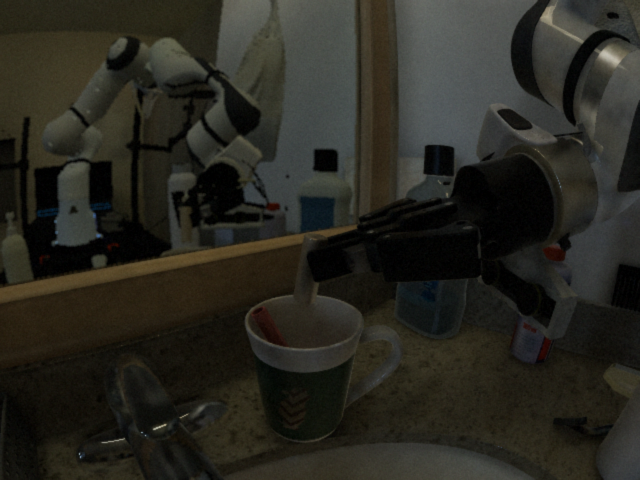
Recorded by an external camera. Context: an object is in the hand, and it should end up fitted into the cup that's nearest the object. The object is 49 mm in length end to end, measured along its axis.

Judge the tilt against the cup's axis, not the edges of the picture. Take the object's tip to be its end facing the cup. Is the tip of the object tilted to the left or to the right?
The tip is tilted to the left.
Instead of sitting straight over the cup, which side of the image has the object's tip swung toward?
Left
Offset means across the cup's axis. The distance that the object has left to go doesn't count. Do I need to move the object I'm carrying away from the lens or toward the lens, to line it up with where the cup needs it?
I need to move it away from the lens.
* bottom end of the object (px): (304, 299)
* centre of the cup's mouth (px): (304, 317)
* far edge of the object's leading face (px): (304, 294)
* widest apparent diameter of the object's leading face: 23 px
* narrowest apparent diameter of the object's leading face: 10 px
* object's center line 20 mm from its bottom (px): (308, 274)
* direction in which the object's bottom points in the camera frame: [-0.19, 0.95, 0.25]
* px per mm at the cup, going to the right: 1.3
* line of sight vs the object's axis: 63.6 degrees
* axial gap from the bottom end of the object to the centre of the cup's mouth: 17.5 mm
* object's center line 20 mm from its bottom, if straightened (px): (304, 273)
